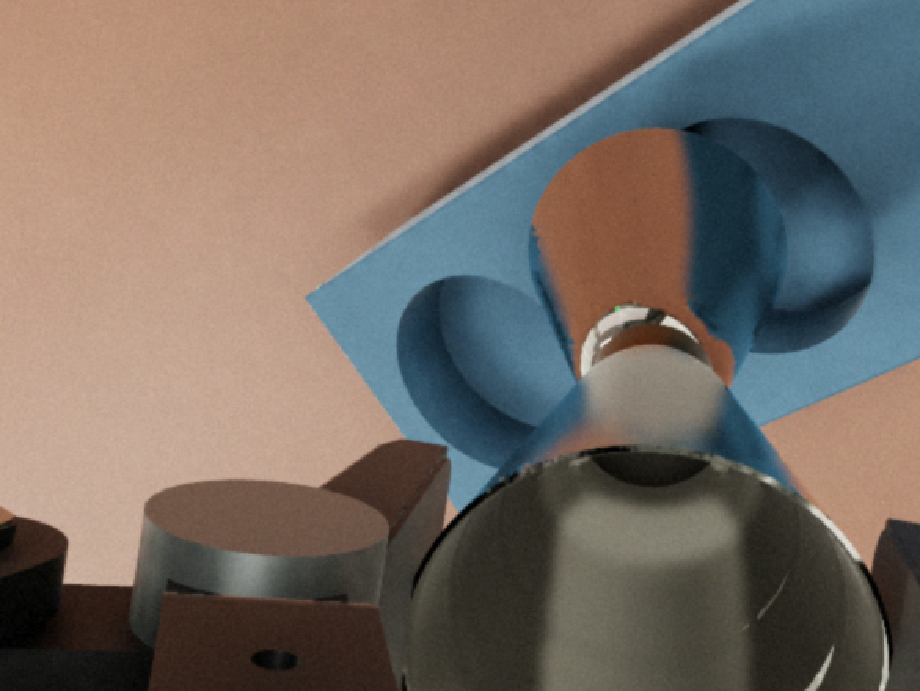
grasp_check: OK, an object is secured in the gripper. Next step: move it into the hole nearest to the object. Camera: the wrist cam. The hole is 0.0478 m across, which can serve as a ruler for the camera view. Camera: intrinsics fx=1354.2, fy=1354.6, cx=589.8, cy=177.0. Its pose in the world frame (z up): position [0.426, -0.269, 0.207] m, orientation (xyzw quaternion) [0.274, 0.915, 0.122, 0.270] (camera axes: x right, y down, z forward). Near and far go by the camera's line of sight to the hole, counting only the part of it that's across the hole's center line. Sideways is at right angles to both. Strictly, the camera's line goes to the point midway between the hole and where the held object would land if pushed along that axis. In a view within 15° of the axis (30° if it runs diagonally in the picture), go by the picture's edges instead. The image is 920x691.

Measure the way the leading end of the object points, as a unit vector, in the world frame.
[0.37, -0.13, -0.92]
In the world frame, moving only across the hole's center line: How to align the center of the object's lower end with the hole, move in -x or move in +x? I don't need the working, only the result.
-x
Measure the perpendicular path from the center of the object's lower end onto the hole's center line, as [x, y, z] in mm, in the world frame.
[-6.5, 9.1, 0.0]
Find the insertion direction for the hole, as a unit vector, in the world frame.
[0.00, 0.00, -1.00]
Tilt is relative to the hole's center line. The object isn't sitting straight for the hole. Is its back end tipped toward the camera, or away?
Toward
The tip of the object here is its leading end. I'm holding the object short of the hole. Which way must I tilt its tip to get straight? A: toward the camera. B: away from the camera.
A
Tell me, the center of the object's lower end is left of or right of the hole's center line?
Left
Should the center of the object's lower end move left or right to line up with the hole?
Right
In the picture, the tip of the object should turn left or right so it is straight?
right
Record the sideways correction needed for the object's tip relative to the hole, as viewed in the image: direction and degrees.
Right, 13.4°
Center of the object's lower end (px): (656, 252)
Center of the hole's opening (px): (746, 239)
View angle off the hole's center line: 31.8°
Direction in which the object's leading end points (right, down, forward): [0.06, -0.28, 0.96]
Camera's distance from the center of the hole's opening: 25.3 cm
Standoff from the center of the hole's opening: 17 mm
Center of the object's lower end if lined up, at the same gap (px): (713, 280)
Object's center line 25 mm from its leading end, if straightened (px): (597, 317)
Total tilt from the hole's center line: 23.2°
